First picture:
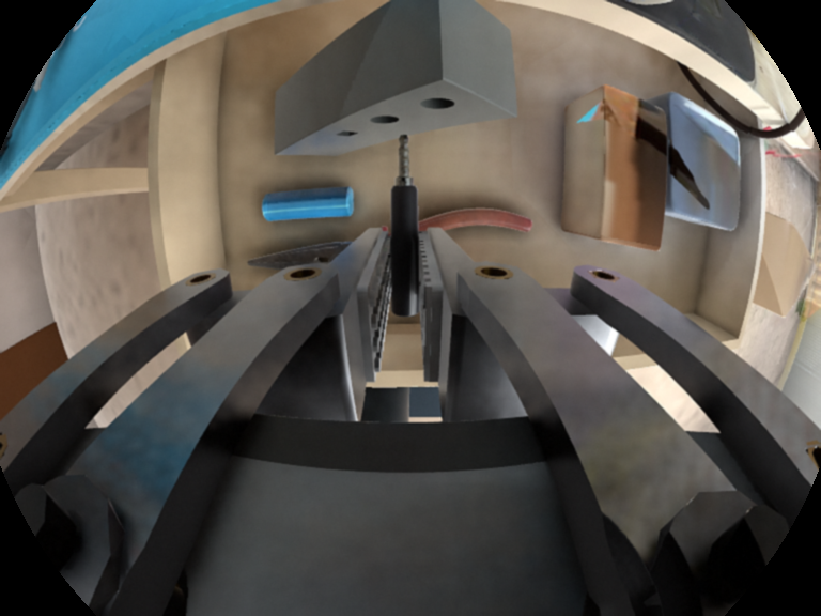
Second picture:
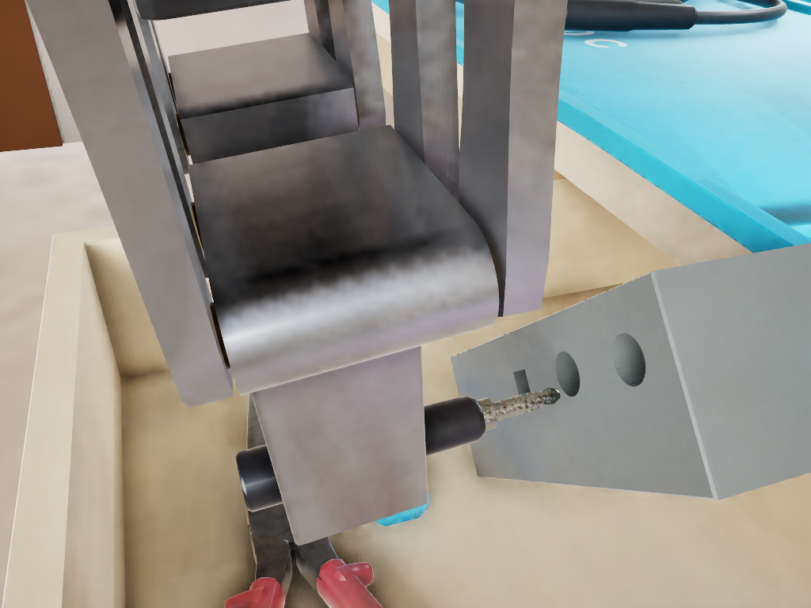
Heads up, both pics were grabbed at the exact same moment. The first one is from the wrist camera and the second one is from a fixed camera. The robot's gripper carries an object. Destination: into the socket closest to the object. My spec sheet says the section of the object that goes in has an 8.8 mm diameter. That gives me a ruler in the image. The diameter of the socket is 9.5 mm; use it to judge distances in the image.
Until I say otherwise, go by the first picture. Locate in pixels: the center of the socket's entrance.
x=384, y=119

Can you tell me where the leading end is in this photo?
x=403, y=134

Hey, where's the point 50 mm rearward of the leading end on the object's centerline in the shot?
x=405, y=280

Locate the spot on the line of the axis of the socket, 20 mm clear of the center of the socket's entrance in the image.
x=385, y=177

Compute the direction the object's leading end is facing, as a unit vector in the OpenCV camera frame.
[-0.01, -0.92, -0.40]

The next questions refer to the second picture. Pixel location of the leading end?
x=558, y=393

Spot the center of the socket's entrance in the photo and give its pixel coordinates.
x=567, y=373

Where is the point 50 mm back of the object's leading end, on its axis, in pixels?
x=307, y=464

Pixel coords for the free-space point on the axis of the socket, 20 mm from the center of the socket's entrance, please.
x=478, y=393

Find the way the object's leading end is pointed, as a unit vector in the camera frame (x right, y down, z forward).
[0.95, -0.22, 0.23]

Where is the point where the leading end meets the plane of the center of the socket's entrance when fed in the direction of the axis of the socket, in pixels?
x=584, y=387

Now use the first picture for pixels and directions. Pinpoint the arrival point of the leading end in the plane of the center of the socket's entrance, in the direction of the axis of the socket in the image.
x=403, y=117

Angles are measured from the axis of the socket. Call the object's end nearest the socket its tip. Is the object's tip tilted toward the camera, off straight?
Yes.

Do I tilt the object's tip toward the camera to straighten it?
No.

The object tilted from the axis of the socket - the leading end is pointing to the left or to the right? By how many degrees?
0°

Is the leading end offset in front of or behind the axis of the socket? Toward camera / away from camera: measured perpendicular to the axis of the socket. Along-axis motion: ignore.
In front

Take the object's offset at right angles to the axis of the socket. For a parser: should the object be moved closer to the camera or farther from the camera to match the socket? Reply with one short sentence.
It should be moved farther from the camera.

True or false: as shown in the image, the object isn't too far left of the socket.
True

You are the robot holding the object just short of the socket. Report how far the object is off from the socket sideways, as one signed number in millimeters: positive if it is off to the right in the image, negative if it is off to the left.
+6 mm

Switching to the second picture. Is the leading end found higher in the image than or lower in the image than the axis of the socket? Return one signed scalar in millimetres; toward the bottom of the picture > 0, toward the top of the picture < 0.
3
